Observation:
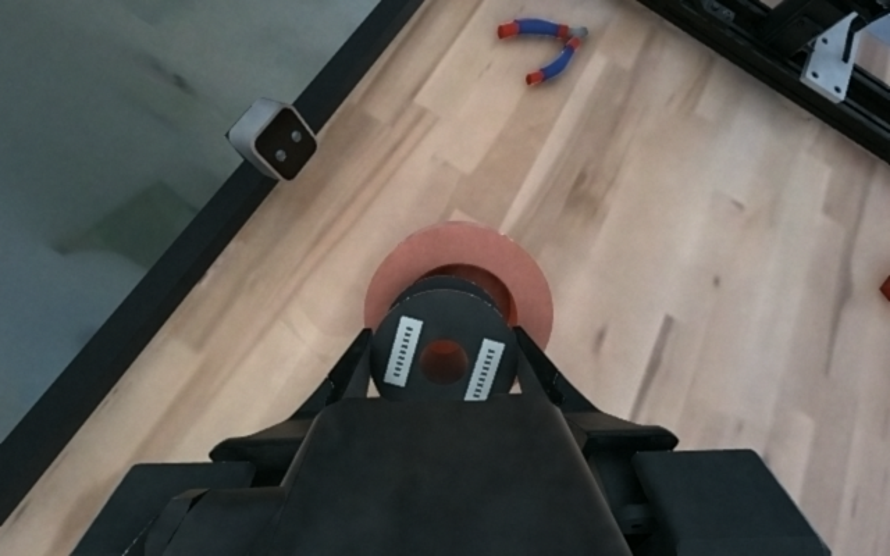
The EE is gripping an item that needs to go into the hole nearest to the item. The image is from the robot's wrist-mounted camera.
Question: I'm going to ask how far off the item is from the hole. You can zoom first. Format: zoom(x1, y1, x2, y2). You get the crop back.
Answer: zoom(290, 170, 590, 470)
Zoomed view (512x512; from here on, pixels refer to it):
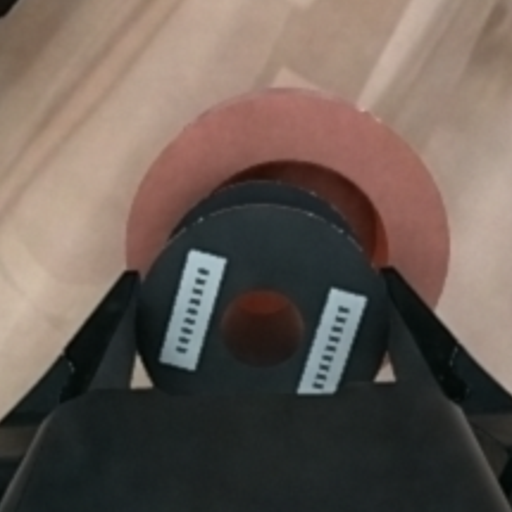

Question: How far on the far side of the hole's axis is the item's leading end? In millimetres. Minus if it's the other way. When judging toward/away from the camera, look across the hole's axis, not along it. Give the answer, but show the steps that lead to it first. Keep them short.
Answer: Leading end at (263, 282), hole at (287, 258)
Gap along the axis ≈ 10.9 mm
Pushed straight in, it lands at (263, 269)
Its miss has a component of 10.9 px further from the camera
Scale that way ≈ 2.58 px/mm
Offset = 10.9 / 2.58 = 4.2 mm
So: 4.2

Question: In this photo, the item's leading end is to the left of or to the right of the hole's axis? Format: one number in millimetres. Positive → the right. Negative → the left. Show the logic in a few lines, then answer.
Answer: Leading end at (263, 282), hole at (287, 258)
Gap along the axis ≈ 10.9 mm
Pushed straight in, it lands at (263, 269)
Its miss has a component of 24.2 px to the left
Scale that way ≈ 2.78 px/mm
Offset = 24.2 / 2.78 = 8.7 mm
So: -8.7

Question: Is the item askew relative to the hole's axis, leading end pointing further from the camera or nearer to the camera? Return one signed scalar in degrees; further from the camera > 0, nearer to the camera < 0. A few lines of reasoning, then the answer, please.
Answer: If it were straight, the item would be seen about 24° from end-on
It's seen about 21° from end-on
Its tail end leans 24 - 21 = 3° nearer to the camera, so its leading end points further from the camera
So: 3
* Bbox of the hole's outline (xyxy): [186, 160, 388, 347]
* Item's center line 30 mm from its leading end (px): (262, 319)
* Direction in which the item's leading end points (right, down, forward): [0.01, -0.19, 0.98]
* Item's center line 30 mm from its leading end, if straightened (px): (262, 325)
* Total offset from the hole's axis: 9.7 mm
